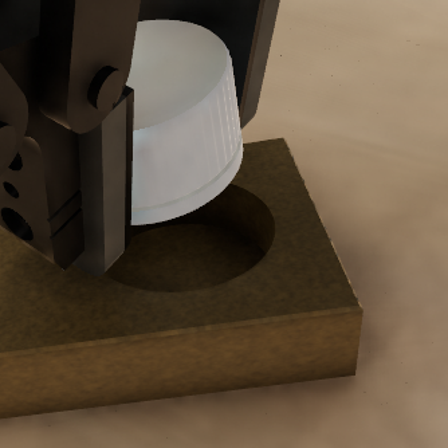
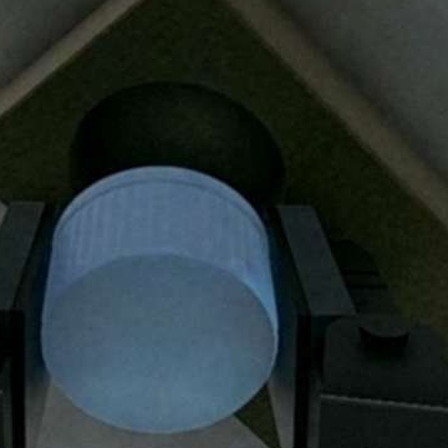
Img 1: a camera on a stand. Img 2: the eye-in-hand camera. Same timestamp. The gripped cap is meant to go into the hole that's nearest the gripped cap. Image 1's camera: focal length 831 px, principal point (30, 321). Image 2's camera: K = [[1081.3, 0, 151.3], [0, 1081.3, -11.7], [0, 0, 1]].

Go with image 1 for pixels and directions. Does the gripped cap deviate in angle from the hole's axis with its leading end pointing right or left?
right

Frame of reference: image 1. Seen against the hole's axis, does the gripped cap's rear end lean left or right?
left

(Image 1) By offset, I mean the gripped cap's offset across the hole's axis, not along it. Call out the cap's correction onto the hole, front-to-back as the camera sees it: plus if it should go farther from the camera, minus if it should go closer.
-3.7 mm

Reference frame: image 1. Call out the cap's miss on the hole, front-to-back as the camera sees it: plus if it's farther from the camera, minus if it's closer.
+3.7 mm

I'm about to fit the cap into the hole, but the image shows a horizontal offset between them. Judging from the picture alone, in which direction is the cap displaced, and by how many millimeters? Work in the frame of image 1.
Left, 3.7 mm.

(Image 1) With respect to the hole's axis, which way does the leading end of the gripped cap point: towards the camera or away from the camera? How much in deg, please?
away, 6°

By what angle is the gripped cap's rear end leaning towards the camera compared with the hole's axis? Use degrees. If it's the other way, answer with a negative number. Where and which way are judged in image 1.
6
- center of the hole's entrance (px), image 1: (177, 230)
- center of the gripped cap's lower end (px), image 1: (149, 162)
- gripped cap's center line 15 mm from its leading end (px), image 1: (133, 87)
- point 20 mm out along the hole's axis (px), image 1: (170, 129)
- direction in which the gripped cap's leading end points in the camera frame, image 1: [0.27, 0.64, 0.72]
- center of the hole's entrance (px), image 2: (175, 177)
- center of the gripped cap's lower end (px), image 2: (160, 257)
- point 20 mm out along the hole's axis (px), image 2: (154, 263)
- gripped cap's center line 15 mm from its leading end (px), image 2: (159, 332)
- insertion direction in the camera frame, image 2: [0.16, -0.41, 0.90]
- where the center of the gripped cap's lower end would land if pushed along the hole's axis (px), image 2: (172, 206)
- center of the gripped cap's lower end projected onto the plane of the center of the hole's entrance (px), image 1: (155, 220)

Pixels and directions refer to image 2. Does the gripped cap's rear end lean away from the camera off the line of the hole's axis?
no

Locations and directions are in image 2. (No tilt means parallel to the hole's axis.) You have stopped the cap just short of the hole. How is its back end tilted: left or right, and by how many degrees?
Right, 8°

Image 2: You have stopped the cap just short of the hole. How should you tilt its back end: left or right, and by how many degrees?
Left, 8°
